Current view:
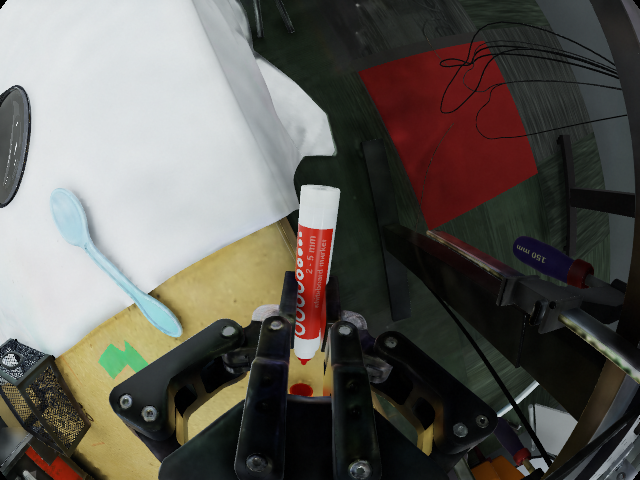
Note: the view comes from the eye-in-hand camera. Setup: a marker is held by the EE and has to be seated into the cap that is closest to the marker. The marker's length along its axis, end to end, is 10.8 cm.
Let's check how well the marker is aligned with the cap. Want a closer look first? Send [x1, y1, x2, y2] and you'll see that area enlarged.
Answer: [220, 300, 360, 440]
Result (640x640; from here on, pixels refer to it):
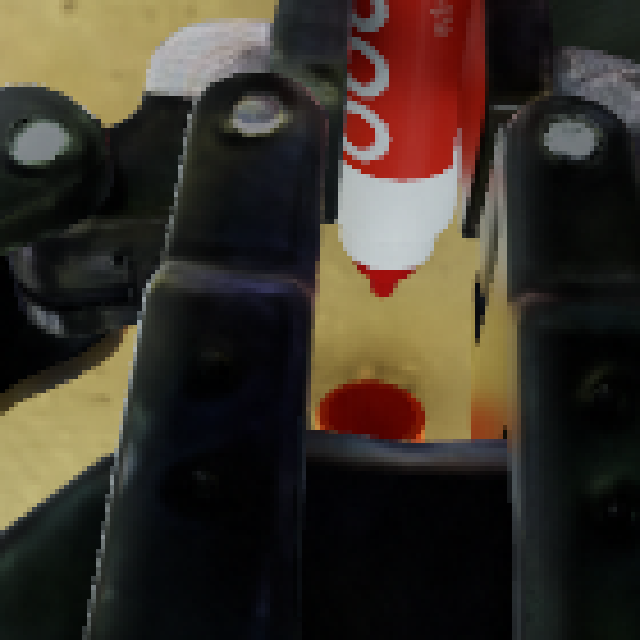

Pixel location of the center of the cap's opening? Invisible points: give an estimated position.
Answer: (371,413)

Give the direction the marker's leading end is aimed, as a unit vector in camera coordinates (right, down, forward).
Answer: [-0.10, 0.94, 0.32]

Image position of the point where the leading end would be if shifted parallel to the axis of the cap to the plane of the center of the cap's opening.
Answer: (372,431)

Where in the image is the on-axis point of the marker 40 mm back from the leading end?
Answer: (405,56)

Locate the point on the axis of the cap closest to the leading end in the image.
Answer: (381,273)

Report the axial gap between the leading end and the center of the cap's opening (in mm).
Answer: 28 mm

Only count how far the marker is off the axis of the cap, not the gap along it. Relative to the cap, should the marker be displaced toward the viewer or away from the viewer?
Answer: Away from the viewer

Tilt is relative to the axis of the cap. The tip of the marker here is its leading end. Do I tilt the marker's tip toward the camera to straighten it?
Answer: Yes.

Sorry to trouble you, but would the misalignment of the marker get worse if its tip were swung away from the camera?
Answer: Yes

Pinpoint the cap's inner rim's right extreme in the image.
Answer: (416,417)

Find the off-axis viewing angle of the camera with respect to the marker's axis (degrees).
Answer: 45 degrees

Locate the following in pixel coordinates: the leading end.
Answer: (382,290)

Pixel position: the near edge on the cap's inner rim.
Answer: (369,443)

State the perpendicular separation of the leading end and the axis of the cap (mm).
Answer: 4 mm
